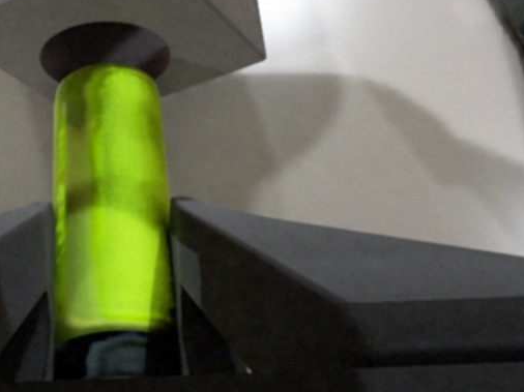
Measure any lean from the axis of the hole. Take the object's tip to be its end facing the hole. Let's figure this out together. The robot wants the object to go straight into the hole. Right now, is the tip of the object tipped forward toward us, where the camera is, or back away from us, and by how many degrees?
Back away from us, 6 degrees.
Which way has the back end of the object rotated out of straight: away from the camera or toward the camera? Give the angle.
Toward the camera, 6°
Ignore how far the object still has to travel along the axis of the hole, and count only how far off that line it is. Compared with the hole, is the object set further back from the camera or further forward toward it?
Further back
